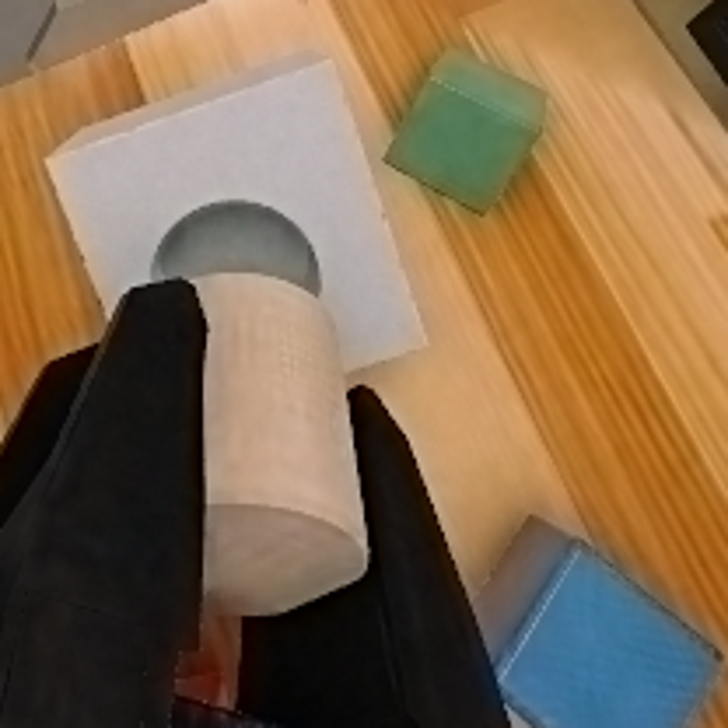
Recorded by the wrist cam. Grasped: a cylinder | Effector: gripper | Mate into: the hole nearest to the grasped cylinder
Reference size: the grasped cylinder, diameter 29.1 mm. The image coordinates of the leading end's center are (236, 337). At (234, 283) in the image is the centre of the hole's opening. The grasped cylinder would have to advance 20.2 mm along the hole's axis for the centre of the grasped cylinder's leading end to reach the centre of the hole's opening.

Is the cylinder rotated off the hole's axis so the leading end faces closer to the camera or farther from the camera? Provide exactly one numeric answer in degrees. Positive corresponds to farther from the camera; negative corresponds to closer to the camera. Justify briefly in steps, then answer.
If it were straight, the cylinder would be seen about 26° from end-on
It's seen about 53° from end-on
Its back end leans 53 - 26 = 27° farther from the camera, so its leading end points closer to the camera
=> -27
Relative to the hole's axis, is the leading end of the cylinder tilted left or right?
right
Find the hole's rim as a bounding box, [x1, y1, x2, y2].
[149, 200, 320, 364]
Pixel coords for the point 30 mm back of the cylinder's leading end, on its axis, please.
(237, 565)
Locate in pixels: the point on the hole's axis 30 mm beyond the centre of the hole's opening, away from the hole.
(238, 370)
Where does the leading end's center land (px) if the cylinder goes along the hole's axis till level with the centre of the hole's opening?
(234, 284)
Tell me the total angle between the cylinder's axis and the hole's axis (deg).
28 degrees
